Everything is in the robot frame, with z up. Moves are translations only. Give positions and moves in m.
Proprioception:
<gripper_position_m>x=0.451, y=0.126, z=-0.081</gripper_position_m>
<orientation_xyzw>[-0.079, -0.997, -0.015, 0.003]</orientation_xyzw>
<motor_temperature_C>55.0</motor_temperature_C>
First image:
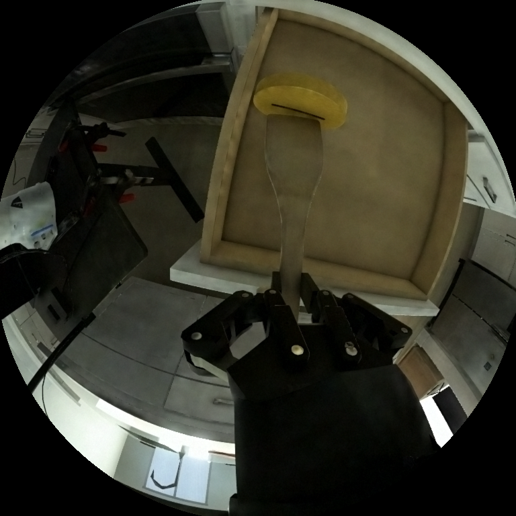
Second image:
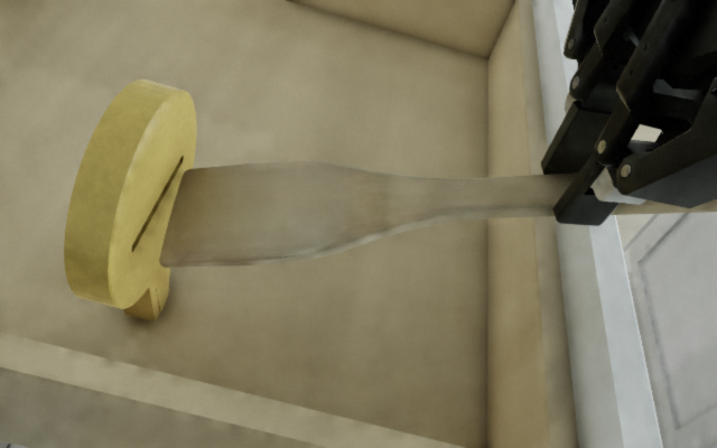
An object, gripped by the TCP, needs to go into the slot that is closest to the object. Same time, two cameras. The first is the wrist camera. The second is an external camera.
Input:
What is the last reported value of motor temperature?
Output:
55.0 C
